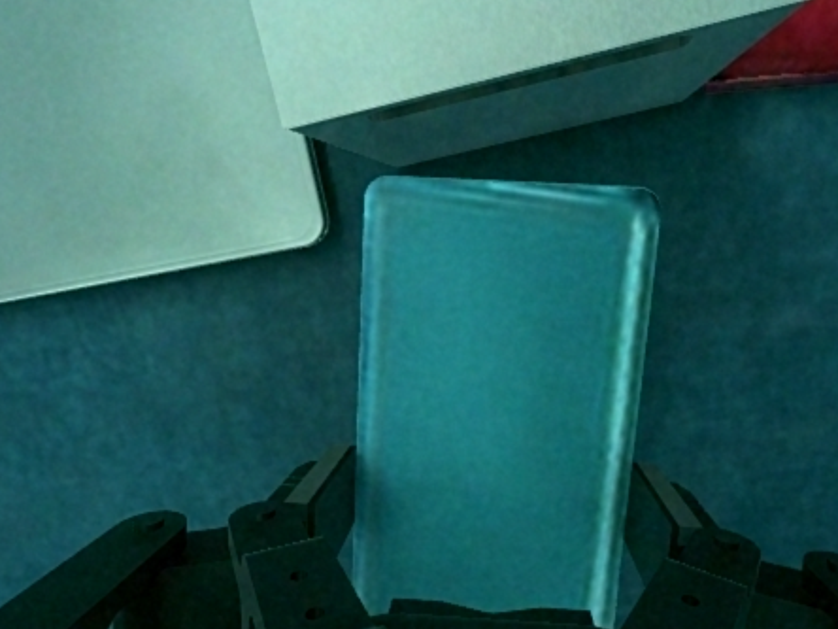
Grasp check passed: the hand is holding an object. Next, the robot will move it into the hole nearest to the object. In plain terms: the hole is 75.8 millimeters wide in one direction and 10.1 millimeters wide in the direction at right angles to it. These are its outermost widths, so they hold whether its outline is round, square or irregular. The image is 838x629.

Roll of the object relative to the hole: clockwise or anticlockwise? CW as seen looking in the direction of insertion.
clockwise
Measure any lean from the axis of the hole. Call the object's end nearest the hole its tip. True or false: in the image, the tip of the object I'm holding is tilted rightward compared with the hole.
True
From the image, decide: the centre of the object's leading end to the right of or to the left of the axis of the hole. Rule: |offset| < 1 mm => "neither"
left
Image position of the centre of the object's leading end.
(509, 179)
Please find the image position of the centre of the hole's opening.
(523, 81)
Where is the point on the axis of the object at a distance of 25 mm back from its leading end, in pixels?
(506, 280)
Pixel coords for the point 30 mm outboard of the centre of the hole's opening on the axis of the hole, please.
(547, 210)
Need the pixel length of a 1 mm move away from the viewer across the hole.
1.1
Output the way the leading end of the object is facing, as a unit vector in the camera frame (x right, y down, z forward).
[0.03, -0.99, -0.17]
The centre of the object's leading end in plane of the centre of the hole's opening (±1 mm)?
no
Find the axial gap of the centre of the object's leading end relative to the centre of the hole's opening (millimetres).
21
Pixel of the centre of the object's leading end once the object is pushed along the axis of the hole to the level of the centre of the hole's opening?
(492, 92)
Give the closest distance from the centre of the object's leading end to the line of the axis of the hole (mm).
9
